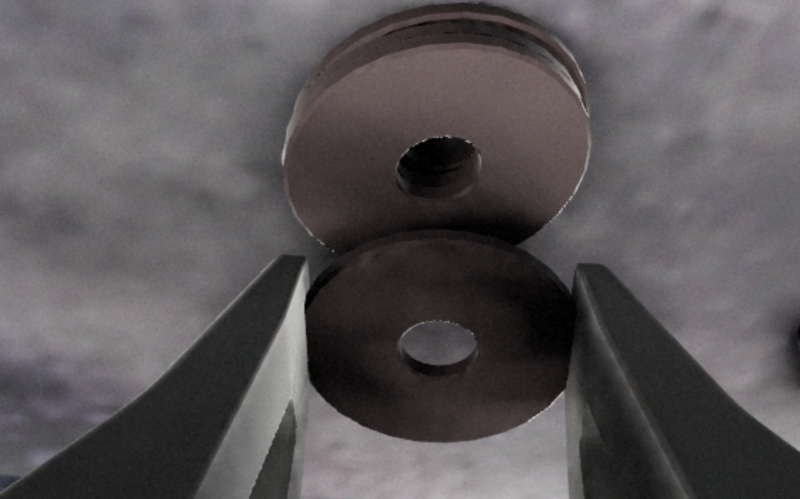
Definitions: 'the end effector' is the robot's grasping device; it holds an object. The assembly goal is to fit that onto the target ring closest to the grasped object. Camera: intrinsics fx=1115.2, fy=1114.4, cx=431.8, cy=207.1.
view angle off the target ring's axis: 45°
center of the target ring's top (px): [439, 170]
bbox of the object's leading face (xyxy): [297, 227, 580, 429]

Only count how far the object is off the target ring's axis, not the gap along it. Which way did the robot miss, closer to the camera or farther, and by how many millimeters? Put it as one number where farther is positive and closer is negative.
+19.0 mm

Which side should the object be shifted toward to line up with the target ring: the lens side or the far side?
the lens side
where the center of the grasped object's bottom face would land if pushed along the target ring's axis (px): [432, 301]
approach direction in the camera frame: [-0.15, -0.71, 0.69]
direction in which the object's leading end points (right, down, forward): [0.02, -0.62, 0.79]
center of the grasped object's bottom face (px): [438, 336]
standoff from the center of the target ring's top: 4.6 mm

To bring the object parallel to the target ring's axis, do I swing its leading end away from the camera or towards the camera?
towards

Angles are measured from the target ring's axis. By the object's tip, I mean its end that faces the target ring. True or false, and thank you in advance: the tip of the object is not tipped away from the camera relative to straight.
False
